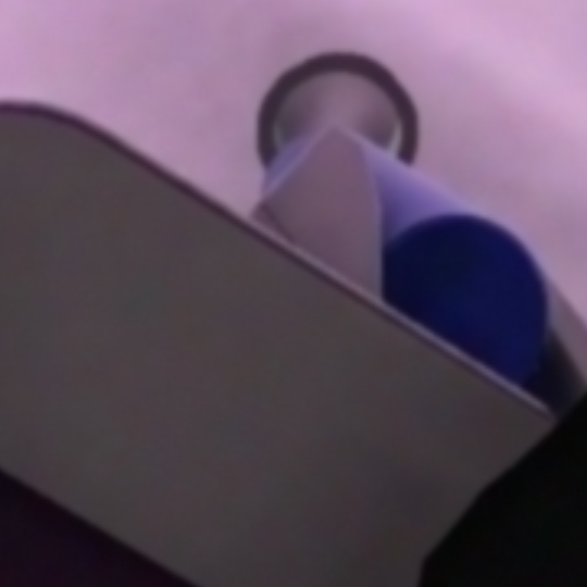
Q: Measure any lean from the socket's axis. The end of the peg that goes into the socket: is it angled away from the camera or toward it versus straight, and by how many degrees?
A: Away from the camera, 12°

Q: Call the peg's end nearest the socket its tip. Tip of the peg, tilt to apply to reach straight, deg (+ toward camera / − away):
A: 12°

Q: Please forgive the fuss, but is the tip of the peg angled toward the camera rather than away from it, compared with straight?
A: No

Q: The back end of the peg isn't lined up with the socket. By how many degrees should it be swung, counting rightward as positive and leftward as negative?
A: -12°

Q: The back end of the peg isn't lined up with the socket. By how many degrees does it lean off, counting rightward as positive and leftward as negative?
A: +12°

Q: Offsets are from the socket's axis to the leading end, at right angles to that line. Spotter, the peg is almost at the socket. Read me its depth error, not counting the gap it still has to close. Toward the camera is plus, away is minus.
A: +1.1 mm

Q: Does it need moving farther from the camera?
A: Yes.

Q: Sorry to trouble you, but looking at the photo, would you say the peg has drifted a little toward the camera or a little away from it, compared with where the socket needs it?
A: toward

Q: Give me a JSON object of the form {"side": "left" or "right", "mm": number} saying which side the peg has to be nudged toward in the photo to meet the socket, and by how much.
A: {"side": "right", "mm": 1.1}

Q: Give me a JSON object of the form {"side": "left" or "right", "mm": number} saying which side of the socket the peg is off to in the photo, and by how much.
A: {"side": "left", "mm": 1.1}

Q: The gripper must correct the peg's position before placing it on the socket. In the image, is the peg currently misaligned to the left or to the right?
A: To the left
